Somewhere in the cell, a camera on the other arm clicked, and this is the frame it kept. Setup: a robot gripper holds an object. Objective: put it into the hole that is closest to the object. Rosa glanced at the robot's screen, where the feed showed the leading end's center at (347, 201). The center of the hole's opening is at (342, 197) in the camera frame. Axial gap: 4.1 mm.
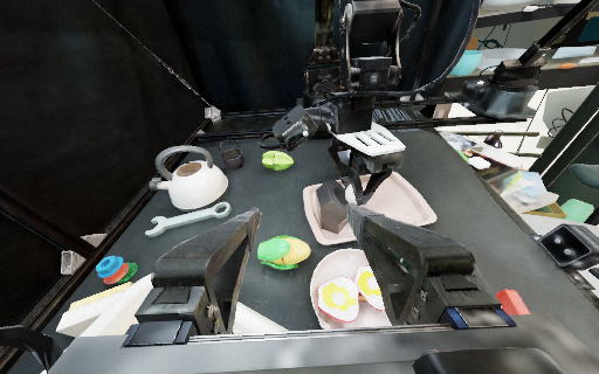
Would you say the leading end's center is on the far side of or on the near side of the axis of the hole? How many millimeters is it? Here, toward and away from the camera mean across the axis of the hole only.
Unclear from this view: somewhere between 22 mm to the near side and 1 mm to the near side. A closer look or another angle would help.
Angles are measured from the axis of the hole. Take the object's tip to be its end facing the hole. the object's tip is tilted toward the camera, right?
yes
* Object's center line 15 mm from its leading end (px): (354, 195)
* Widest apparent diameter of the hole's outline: 24 px
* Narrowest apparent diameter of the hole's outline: 10 px
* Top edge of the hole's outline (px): (334, 187)
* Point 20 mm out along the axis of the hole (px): (351, 190)
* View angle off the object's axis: 79 deg
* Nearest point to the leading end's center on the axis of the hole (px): (344, 195)
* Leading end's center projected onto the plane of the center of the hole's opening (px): (345, 202)
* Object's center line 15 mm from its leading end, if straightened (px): (353, 195)
